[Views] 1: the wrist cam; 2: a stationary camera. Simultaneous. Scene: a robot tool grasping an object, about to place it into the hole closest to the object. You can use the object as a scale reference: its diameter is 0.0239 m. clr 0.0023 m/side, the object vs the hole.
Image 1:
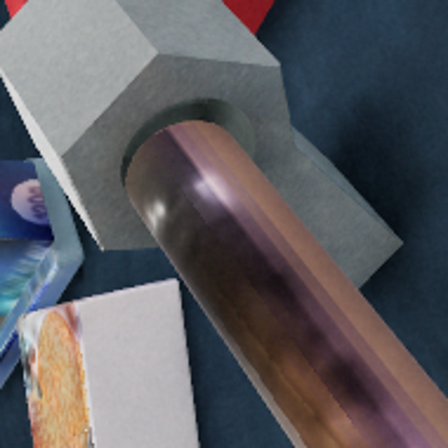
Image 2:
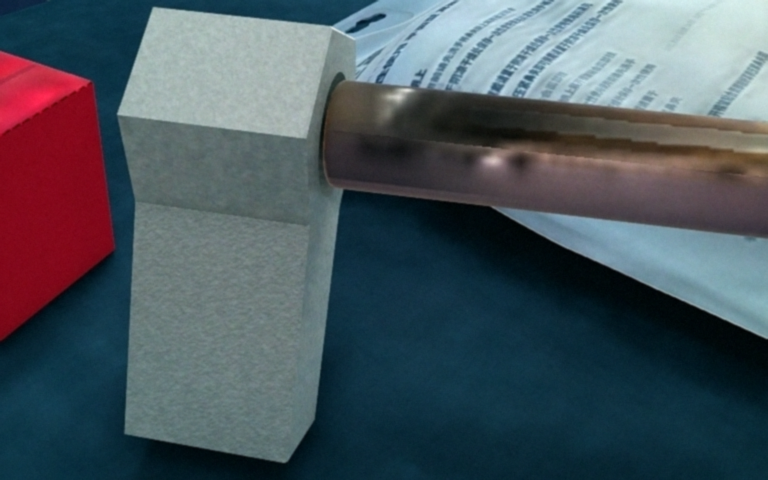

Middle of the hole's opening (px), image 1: x=191, y=159
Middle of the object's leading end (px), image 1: x=181, y=168
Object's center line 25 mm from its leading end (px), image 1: x=238, y=244
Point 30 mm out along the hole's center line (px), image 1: x=262, y=252
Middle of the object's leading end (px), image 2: x=334, y=133
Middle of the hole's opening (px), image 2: x=334, y=135
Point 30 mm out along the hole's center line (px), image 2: x=466, y=152
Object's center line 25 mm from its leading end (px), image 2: x=445, y=145
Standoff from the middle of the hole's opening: 0 mm
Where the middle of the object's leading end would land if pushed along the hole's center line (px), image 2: x=332, y=133
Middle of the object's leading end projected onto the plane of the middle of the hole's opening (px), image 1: x=180, y=167

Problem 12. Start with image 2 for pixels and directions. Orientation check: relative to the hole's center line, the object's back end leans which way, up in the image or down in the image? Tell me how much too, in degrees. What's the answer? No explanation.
1 degree up

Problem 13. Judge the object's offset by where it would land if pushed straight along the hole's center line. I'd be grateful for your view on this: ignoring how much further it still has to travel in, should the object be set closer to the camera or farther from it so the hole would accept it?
farther
